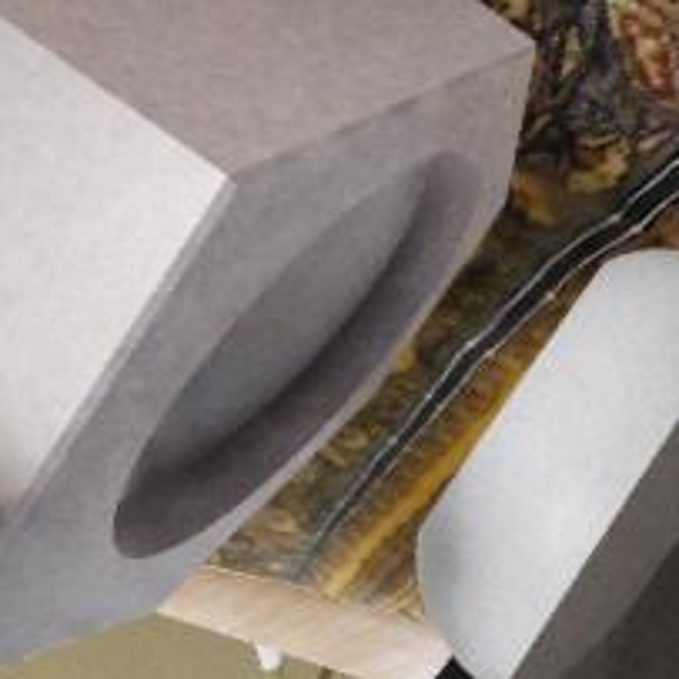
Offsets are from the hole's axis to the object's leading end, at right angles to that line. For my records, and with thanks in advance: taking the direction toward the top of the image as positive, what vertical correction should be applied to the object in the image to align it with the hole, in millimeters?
-9.0 mm
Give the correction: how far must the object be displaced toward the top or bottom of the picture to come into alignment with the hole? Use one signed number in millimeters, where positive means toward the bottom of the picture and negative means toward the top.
+9.0 mm
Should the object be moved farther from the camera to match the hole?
No
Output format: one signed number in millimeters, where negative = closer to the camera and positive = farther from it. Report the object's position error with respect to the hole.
3.8
